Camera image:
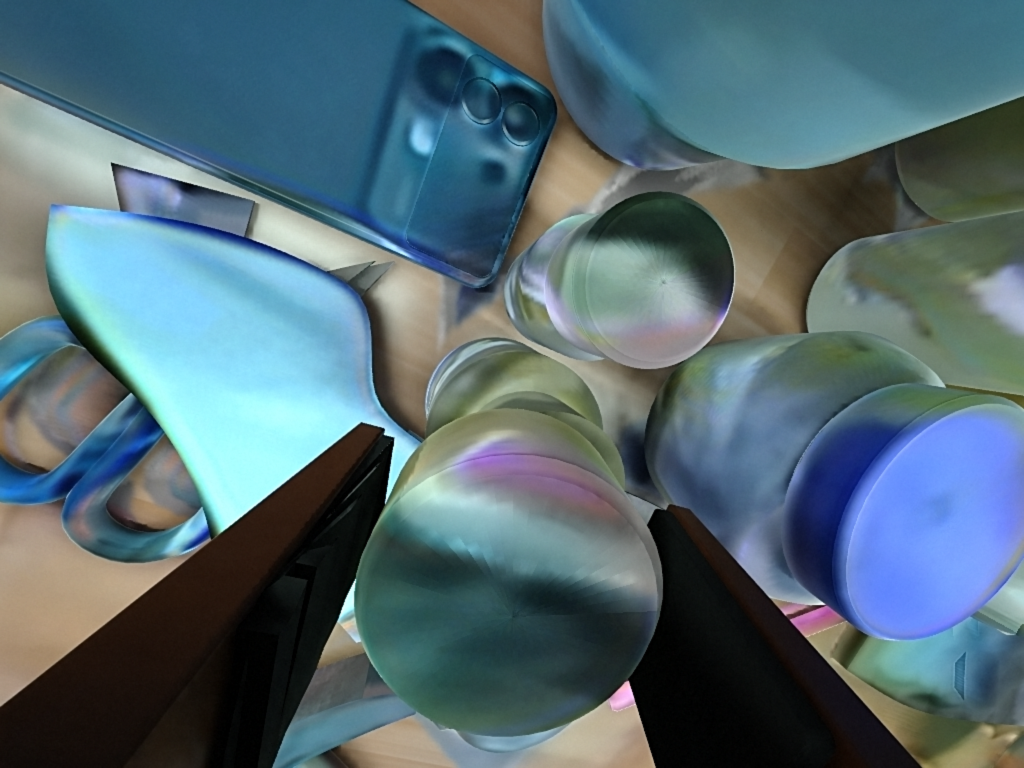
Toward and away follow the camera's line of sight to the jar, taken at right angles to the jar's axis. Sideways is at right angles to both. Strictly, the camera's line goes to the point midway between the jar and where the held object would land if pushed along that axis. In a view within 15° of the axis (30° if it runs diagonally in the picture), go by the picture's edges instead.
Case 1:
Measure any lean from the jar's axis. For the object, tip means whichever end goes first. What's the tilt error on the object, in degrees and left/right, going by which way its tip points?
7.9° right

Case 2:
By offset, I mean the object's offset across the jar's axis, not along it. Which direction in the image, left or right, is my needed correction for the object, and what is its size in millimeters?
Right, 11.1 mm

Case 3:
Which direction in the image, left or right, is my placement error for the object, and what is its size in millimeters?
Left, 11.1 mm

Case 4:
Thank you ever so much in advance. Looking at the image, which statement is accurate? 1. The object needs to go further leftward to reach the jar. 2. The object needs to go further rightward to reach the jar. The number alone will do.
2
